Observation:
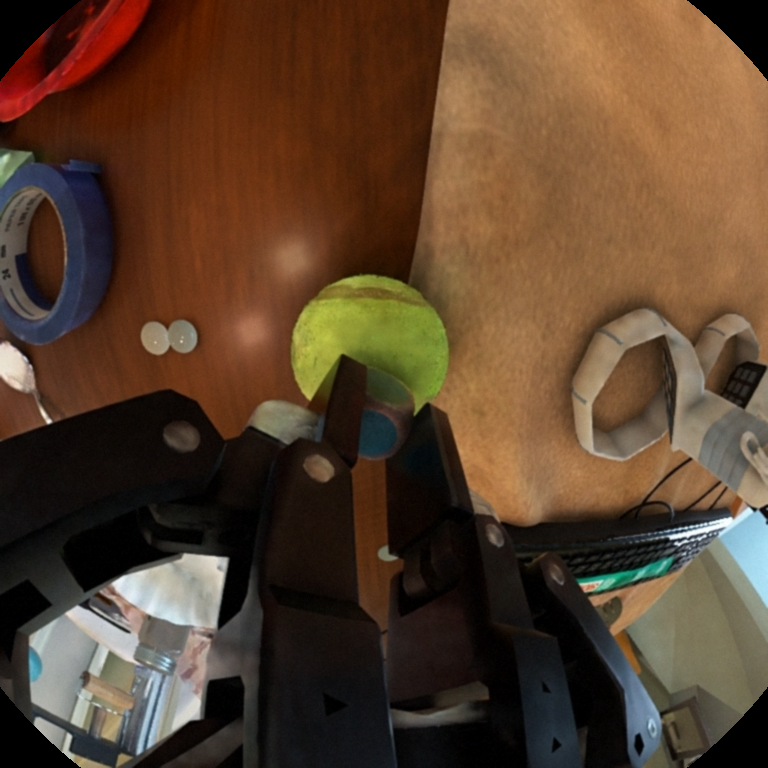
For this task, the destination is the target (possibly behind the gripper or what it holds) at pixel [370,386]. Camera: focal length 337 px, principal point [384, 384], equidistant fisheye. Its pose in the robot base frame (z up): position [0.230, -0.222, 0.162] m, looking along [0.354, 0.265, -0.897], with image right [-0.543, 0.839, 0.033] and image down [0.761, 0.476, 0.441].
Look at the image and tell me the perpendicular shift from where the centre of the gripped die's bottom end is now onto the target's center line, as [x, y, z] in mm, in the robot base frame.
[0.1, -0.5, 0.0]

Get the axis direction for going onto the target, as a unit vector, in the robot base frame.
[0.00, 0.00, -1.00]

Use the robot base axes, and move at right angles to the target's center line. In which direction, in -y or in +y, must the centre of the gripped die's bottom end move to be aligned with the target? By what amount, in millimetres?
0.5 mm -y

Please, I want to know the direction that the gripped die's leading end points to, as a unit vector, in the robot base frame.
[0.00, -0.01, -1.00]

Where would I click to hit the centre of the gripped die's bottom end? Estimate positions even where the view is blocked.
[372, 394]

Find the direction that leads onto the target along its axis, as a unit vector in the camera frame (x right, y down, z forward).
[-0.03, -0.44, 0.90]

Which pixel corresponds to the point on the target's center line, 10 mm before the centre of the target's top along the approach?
[370, 401]

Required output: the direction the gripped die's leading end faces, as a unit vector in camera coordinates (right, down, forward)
[-0.04, -0.45, 0.89]

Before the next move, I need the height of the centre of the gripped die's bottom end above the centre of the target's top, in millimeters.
5.2

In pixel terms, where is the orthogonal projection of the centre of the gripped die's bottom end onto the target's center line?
[370, 394]
